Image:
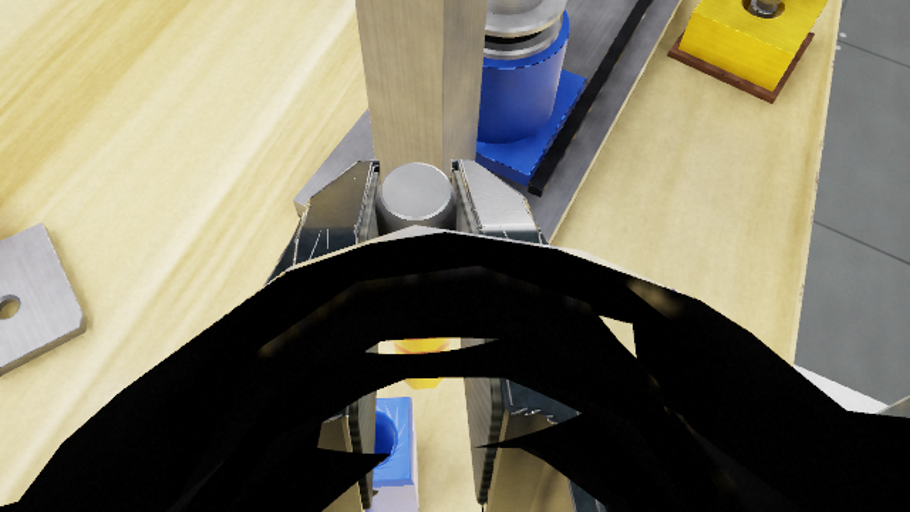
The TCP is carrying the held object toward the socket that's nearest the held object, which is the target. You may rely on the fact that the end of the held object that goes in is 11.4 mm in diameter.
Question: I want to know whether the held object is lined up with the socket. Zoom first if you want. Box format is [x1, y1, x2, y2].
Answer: [310, 262, 560, 512]
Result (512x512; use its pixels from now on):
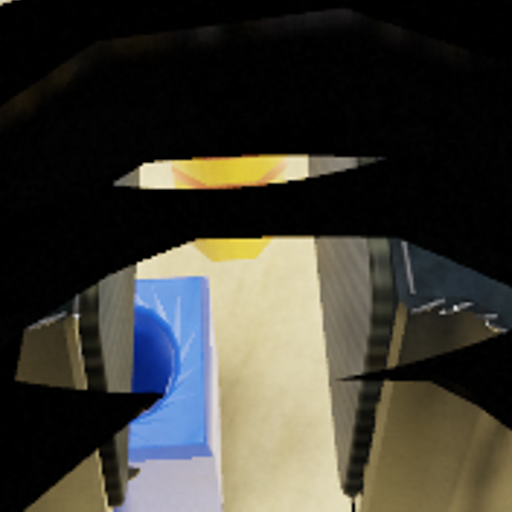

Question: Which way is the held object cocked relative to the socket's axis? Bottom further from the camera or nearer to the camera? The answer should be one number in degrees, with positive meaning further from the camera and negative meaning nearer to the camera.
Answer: -1

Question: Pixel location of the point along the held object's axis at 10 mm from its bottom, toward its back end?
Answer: (229, 176)

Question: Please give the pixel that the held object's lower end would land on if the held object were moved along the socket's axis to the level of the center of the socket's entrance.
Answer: (235, 306)

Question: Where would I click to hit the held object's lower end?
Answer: (230, 212)

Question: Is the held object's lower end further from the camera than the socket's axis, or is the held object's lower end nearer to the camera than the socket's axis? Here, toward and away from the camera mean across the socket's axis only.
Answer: further

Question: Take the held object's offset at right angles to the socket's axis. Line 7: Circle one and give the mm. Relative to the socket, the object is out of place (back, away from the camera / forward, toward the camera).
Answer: Back, away from the camera, 3.9 mm

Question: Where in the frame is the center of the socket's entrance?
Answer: (118, 362)

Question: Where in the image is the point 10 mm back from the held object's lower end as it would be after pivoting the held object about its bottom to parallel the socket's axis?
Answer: (228, 177)

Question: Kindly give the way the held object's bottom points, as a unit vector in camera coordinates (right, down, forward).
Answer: [-0.03, 0.52, 0.85]

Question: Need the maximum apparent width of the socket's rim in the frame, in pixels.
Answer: 119

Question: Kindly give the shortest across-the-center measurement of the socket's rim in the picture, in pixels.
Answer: 110

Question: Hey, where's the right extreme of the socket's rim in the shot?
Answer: (175, 349)

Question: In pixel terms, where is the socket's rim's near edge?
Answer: (128, 419)

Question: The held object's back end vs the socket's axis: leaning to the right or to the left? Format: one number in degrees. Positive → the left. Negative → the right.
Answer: 0
